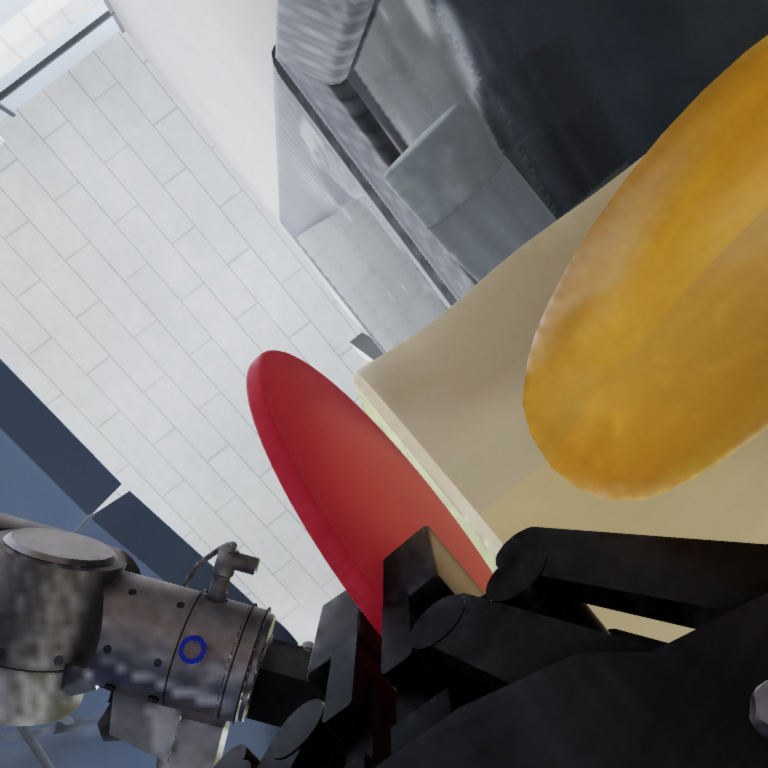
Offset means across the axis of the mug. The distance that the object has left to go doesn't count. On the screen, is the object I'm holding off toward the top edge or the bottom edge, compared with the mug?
top
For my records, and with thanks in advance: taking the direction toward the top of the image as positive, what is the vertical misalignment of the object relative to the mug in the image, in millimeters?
+15 mm
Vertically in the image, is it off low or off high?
High
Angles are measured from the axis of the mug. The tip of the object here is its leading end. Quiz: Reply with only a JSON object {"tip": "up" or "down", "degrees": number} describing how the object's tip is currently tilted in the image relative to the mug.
{"tip": "down", "degrees": 2}
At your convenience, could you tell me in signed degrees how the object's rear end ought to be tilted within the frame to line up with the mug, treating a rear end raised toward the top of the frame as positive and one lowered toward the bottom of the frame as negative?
-2°
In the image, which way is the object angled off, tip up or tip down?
Tip down
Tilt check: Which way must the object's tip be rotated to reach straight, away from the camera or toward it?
The tip must be rotated 8° away from the camera.
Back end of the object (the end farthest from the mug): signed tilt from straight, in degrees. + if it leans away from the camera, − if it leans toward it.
8°
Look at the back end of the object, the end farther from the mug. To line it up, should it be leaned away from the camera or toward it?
Toward it
